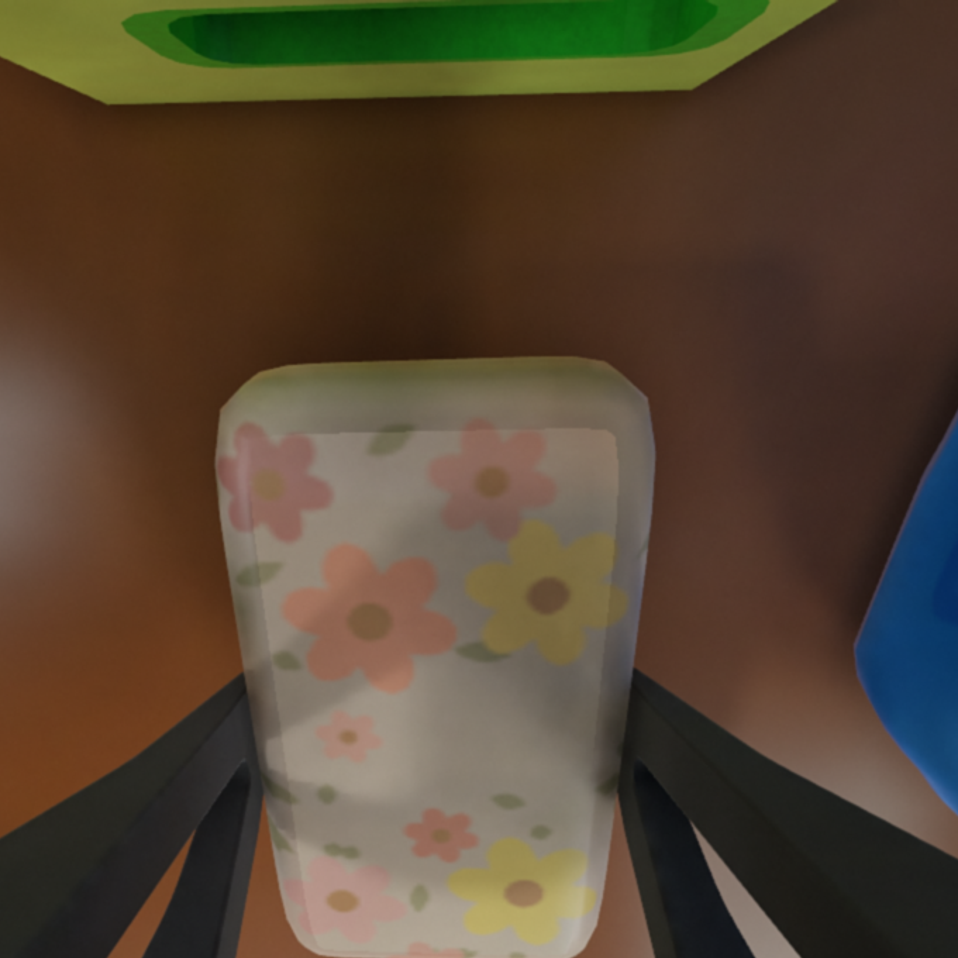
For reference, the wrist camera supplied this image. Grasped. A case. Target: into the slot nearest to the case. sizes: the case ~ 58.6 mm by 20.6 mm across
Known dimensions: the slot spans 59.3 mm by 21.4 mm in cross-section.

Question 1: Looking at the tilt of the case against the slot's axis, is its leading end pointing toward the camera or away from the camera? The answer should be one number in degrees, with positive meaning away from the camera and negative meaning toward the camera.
-1

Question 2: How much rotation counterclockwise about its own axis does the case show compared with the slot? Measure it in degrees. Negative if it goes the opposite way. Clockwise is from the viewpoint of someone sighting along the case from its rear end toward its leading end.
-1

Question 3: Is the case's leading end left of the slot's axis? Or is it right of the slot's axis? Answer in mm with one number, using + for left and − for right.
0.5

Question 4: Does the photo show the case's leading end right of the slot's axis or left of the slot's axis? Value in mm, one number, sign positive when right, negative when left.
-0.5

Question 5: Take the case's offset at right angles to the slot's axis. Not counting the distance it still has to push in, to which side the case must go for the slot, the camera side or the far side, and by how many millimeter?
To the far side, 4.9 mm.

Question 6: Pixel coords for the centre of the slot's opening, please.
(436, 36)

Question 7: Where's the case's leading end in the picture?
(427, 364)

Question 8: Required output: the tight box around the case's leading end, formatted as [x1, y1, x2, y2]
[239, 349, 622, 381]

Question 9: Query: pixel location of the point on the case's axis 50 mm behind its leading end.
(433, 682)

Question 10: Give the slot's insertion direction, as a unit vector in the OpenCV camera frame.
[-0.01, -0.91, -0.42]

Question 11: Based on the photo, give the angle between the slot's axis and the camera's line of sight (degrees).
77°

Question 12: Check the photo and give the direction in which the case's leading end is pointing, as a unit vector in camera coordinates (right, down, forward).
[-0.05, -0.90, -0.43]

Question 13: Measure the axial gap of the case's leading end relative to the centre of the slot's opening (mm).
35.9 mm

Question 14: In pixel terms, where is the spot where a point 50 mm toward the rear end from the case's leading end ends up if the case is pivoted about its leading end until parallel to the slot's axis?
(423, 685)

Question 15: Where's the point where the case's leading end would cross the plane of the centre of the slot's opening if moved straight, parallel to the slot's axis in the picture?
(432, 23)

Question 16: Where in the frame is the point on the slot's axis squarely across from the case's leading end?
(431, 358)
